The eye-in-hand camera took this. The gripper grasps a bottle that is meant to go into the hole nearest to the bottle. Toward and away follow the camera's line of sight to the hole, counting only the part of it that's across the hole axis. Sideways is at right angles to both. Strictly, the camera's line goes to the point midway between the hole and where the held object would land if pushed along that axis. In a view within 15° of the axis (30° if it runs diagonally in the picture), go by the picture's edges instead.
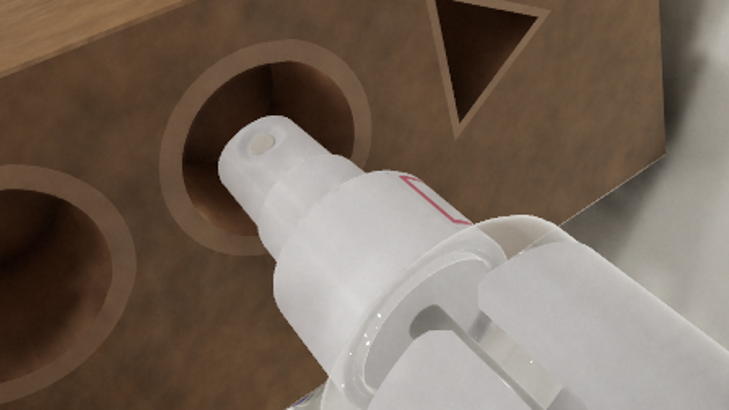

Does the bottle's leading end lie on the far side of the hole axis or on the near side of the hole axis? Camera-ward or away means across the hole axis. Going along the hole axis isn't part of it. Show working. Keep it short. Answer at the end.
Leading end at (258, 152), hole at (273, 151)
Gap along the axis ≈ 4.3 mm
Pushed straight in, it lands at (247, 143)
Its miss has a component of 25.1 px to the near side
Scale that way ≈ 5.09 px/mm
Offset = 25.1 / 5.09 = 4.9 mm
So: Near side
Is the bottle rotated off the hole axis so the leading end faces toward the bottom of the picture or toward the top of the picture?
Up
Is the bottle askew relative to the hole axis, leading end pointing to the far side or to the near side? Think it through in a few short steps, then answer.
If it were straight, the bottle would be seen about 32° from end-on
It's seen about 43° from end-on
Its rear end leans 43 - 32 = 11° to the far side, so its leading end points to the near side
So: Near side
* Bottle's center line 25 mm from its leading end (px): (344, 239)
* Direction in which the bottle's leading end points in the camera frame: [-0.61, -0.46, 0.64]
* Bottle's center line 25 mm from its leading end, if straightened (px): (333, 215)
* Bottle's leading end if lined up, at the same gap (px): (284, 159)
